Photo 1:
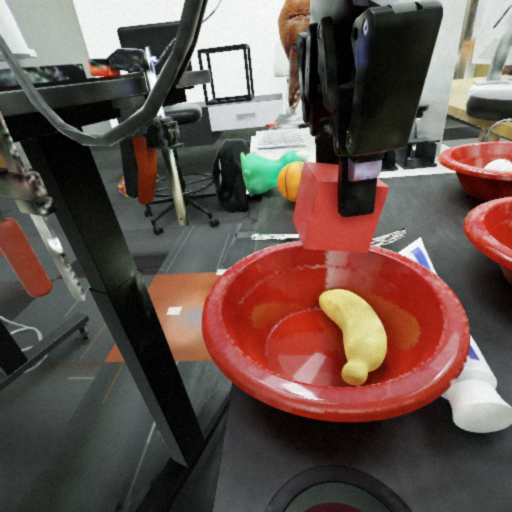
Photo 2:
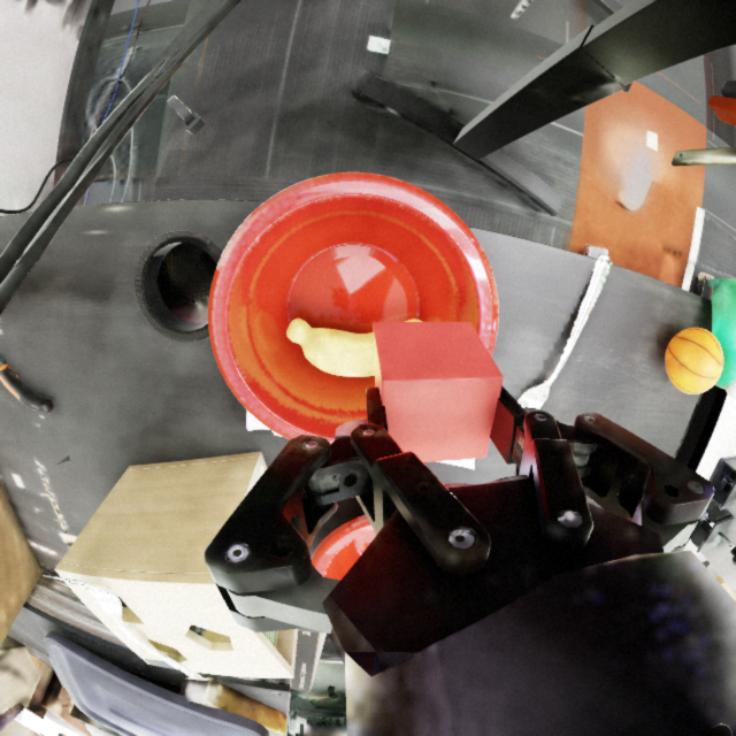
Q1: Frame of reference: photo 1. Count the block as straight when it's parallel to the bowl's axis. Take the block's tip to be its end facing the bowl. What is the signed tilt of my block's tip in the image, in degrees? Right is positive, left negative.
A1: -13.3°
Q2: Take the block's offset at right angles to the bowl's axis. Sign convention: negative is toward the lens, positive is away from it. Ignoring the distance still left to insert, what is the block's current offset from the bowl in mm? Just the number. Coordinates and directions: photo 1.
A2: 35
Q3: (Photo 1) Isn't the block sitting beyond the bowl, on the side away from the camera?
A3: Yes
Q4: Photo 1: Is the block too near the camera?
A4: No
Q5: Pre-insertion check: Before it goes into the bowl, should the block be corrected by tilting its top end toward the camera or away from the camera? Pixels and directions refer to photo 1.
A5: Its top end should be tilted 3.9° toward the camera.
